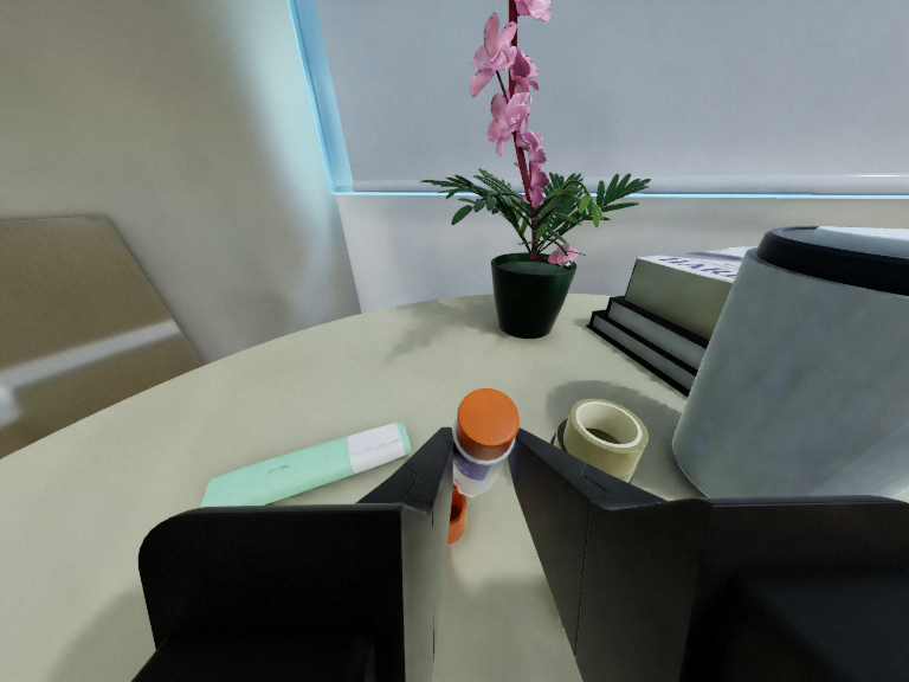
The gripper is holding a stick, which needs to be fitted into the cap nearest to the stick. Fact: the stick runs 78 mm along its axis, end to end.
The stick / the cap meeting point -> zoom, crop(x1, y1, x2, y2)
crop(340, 340, 560, 560)
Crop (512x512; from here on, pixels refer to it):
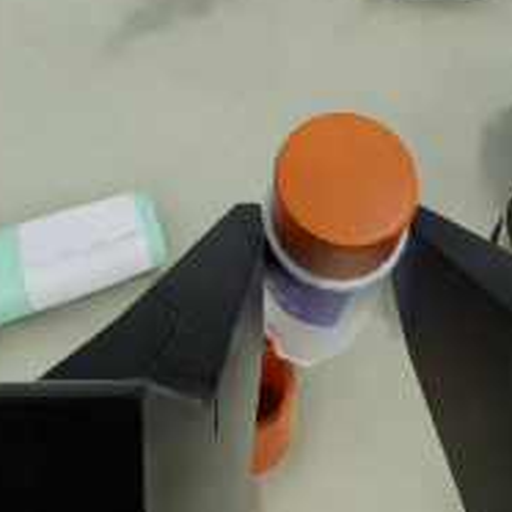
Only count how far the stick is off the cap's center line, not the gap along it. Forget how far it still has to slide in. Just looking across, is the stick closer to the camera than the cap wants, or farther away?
farther away
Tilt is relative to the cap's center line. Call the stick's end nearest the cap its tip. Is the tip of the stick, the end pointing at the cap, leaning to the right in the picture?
No
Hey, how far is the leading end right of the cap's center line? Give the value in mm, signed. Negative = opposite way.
12.7
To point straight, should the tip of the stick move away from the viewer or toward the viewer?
toward
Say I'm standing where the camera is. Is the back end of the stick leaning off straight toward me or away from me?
Toward
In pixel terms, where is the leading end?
(303, 323)
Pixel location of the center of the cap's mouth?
(245, 379)
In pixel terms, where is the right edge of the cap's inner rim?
(288, 378)
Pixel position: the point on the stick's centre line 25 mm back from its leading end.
(312, 292)
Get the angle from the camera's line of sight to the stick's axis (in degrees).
13
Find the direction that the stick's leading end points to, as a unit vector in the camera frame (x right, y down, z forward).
[-0.03, 0.63, 0.78]
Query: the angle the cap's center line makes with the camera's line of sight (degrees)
29
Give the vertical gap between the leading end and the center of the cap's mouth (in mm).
7.9
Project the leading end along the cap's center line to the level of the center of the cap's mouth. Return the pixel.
(302, 345)
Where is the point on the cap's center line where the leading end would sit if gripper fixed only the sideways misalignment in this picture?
(244, 357)
